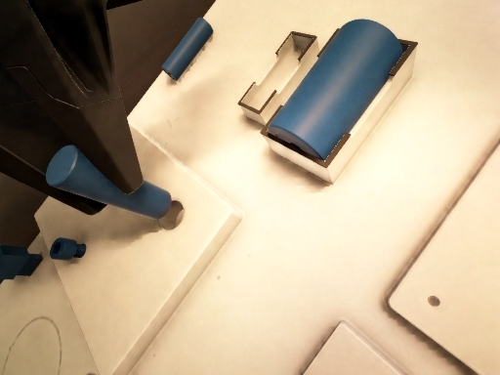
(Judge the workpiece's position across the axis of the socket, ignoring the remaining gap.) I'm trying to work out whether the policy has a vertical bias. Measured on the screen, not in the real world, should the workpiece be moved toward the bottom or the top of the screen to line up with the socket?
Bottom
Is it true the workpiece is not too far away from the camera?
Yes
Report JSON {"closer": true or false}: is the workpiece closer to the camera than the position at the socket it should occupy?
{"closer": true}
